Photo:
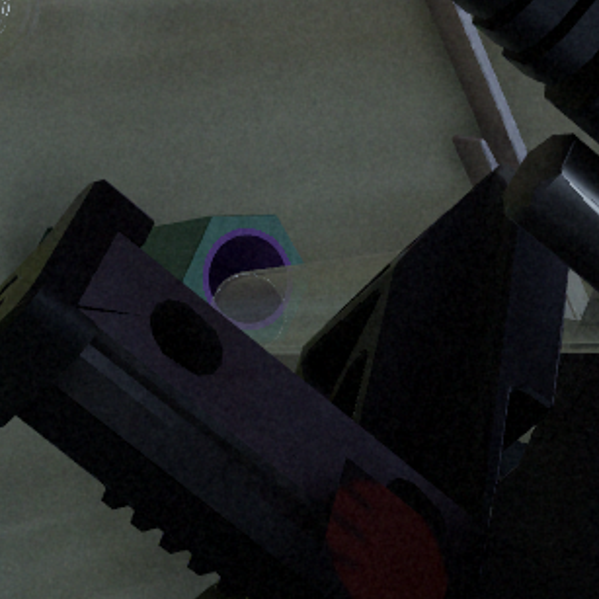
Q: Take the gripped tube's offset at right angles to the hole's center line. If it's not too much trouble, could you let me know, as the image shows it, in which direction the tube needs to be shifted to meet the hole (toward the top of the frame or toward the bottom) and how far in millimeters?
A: Toward the top of the frame, 6.1 mm
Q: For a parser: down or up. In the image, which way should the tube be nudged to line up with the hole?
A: up
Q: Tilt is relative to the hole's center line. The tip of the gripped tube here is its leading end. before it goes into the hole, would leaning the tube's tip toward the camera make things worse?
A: no
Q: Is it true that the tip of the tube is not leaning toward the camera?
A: Yes
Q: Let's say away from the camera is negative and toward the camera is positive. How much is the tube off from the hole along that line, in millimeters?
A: +1.7 mm
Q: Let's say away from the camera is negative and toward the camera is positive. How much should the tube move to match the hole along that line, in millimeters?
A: -1.7 mm
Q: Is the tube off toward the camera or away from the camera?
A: toward the camera
